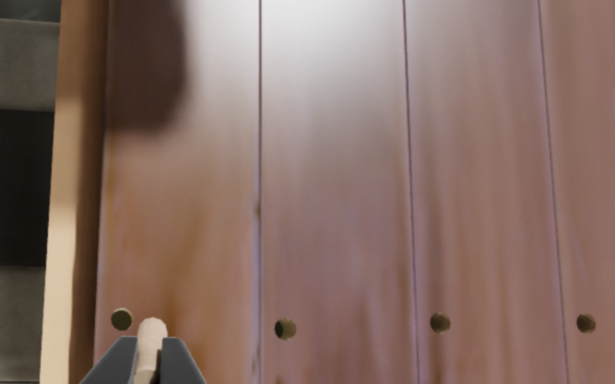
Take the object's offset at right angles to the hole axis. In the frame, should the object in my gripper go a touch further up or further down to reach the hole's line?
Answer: up
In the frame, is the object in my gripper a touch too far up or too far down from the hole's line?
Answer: down
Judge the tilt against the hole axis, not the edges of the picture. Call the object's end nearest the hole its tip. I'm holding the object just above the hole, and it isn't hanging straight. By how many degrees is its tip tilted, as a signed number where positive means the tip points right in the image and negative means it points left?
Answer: 5°
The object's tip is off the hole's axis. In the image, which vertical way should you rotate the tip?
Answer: Down
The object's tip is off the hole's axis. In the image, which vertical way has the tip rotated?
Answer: Up
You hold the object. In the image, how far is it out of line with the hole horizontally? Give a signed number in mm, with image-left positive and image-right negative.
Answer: -4.8 mm
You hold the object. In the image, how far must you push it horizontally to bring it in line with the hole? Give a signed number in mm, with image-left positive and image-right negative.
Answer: +4.8 mm
